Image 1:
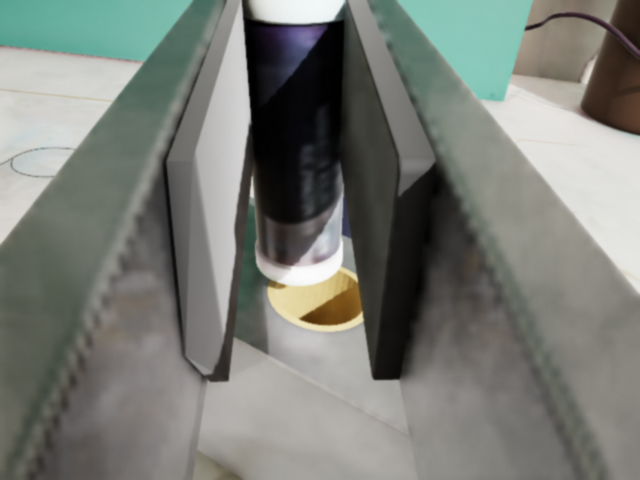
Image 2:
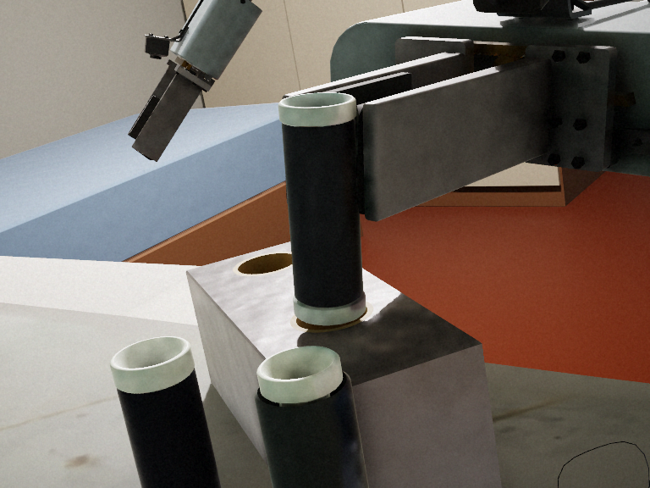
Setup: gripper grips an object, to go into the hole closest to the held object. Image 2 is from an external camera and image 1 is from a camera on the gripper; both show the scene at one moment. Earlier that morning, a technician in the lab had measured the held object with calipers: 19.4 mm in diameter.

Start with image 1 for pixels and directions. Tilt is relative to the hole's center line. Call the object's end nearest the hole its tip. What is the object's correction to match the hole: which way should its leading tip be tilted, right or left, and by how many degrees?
Left, 6.6 degrees
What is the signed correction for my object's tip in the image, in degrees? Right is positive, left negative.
-6.6°
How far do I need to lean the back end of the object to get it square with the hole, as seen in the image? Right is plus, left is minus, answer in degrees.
6.6°
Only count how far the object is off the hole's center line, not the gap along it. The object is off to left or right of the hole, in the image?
Left
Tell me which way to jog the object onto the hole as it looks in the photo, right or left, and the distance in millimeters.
Right, 5.9 millimeters
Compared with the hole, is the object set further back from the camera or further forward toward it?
Further back
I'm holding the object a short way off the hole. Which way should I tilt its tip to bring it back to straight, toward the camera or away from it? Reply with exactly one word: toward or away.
toward
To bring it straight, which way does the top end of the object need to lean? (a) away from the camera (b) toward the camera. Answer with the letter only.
a
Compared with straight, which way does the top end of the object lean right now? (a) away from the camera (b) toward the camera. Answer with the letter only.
b
